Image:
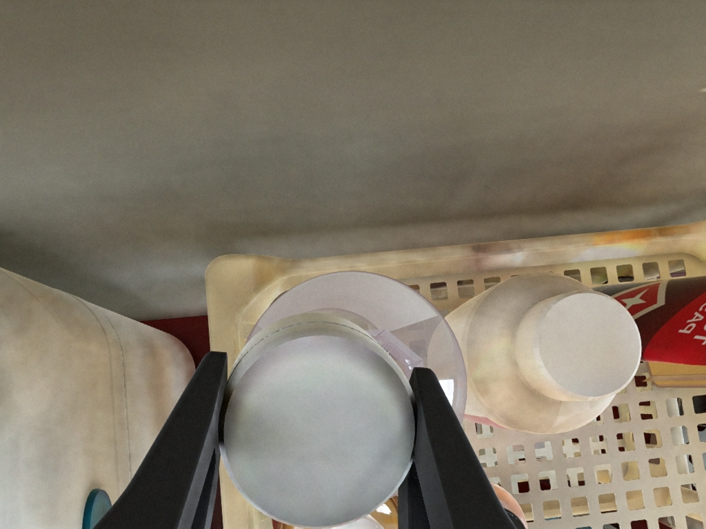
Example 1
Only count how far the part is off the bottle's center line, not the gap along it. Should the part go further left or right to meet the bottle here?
right

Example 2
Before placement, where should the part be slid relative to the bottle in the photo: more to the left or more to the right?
It should be slid more to the right.

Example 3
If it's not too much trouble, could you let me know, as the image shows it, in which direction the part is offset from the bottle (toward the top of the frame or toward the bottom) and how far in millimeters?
Toward the bottom of the frame, 2 mm

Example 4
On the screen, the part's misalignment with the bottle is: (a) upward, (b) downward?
(b) downward

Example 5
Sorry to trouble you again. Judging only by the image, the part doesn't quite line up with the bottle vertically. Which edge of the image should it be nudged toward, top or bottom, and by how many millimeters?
Top, 2 mm

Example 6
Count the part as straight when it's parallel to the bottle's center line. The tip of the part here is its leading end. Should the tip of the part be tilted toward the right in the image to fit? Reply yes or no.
yes

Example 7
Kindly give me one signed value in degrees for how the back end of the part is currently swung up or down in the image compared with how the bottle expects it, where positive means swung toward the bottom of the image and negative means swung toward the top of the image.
+10°
